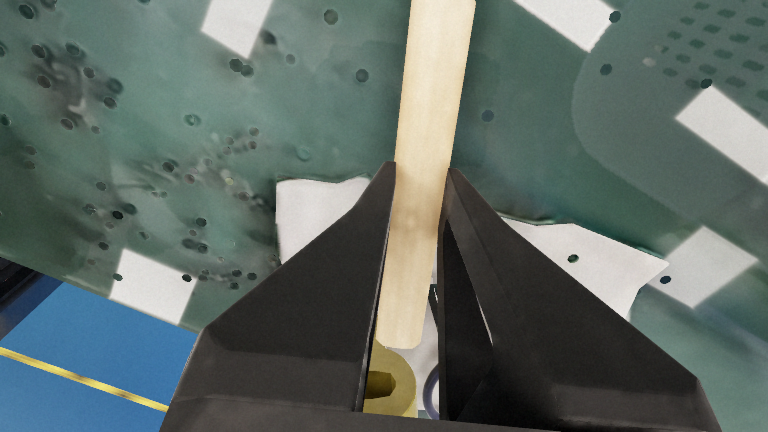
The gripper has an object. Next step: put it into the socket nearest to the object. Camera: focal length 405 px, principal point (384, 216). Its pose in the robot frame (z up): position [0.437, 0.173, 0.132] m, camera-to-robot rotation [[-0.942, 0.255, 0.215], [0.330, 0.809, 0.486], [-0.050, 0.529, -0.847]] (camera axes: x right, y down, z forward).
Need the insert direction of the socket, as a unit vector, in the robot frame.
[0.26, 0.96, 0.00]

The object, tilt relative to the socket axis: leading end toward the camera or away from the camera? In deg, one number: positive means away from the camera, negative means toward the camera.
-9

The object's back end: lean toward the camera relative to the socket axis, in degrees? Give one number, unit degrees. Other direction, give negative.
-9

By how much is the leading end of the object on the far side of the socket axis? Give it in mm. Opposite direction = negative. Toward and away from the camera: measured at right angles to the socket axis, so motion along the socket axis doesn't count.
-3.4

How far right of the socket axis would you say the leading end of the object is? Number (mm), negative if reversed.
11.9

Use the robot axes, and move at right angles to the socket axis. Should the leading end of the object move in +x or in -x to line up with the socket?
+x

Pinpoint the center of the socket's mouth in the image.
(368, 384)

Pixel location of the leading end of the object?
(397, 343)

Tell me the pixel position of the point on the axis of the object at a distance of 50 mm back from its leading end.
(416, 203)

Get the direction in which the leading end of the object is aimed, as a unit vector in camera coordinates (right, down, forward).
[-0.10, 0.92, 0.38]

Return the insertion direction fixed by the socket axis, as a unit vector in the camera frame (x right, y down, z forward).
[0.07, 0.85, 0.53]

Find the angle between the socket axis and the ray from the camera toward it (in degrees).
36 degrees

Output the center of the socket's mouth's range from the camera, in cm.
16.3 cm

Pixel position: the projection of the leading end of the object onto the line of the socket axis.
(361, 339)

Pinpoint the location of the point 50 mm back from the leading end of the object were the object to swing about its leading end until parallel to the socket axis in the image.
(387, 215)

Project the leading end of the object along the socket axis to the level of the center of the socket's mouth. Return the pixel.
(401, 388)

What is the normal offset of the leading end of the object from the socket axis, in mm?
12.3 mm

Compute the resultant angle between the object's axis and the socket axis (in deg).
14 degrees
